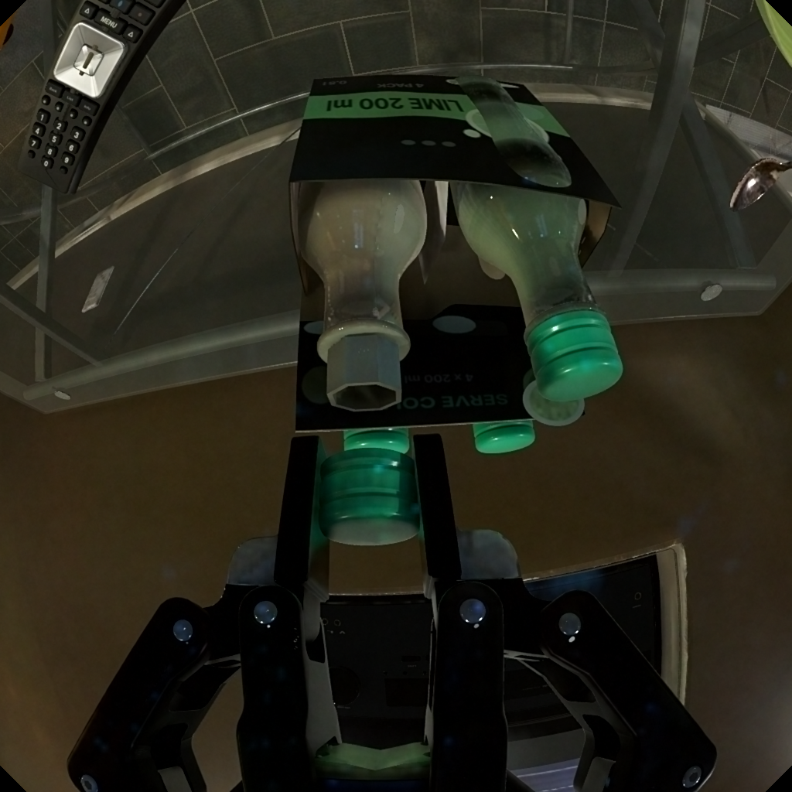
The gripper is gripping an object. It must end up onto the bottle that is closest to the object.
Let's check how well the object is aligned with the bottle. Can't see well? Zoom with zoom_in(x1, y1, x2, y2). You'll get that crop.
zoom_in(250, 300, 520, 570)
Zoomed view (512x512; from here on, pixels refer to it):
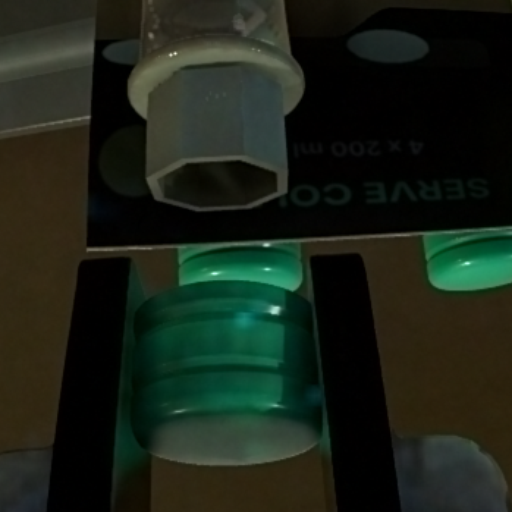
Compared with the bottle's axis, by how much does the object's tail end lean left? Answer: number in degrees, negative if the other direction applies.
2
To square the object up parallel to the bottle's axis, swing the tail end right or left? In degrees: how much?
right, 2°
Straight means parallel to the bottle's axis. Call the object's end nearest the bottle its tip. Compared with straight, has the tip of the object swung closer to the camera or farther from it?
farther
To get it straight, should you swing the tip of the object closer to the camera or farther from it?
closer
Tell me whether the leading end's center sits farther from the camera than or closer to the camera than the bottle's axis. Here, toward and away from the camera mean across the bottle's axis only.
farther
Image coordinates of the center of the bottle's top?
[218, 185]
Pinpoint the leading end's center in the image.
[226, 324]
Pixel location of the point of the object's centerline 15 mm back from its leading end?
[227, 428]
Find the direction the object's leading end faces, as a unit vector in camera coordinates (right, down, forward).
[-0.04, -0.79, 0.62]
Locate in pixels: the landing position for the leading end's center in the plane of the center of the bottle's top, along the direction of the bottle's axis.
[220, 195]
